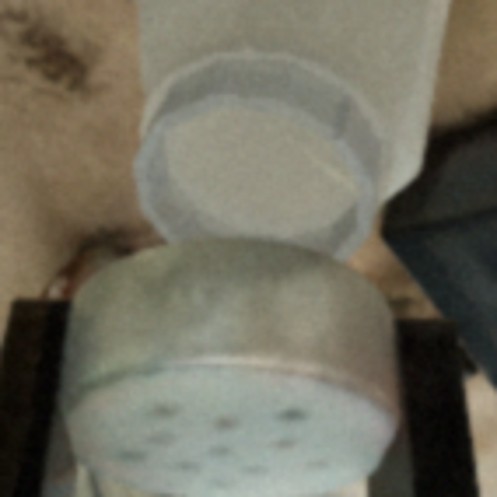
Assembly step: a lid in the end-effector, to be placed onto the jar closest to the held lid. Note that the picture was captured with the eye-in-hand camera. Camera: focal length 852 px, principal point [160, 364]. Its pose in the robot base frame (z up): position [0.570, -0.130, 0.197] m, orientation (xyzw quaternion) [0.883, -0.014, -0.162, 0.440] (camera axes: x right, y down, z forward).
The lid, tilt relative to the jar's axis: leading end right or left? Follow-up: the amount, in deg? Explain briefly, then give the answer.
Leading end at [226, 332]
10 mm back along its center line: [224, 402]
If it were straight, that would be at [206, 396]
The difference has a component of 19.1 px right
At about 8.33 px/mm, that's 19.1 / 8.33 = 2.3 mm
Its back end leans asin(2.3 / 10) = 13° that way, so its leading end points left
So: left, 13°
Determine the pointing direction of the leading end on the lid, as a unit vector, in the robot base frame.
[-0.20, 0.13, -0.97]
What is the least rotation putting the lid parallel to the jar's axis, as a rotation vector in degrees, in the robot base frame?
[-8, -11, 0]
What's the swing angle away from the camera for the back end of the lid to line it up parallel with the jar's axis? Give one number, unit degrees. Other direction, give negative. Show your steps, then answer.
Leading end at [226, 332]
10 mm back along its center line: [224, 402]
If it were straight, that would be at [206, 396]
The difference has a component of 3.0 px away from the camera
At about 4.53 px/mm, that's 3.0 / 4.53 = 0.7 mm
Its back end leans asin(0.7 / 10) = 4° that way, so its leading end points toward the camera
So: -4
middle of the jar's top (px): [250, 199]
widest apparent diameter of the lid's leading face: 329 px
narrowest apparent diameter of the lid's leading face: 174 px
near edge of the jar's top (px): [279, 101]
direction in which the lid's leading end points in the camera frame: [0.06, -0.86, 0.50]
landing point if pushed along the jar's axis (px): [266, 201]
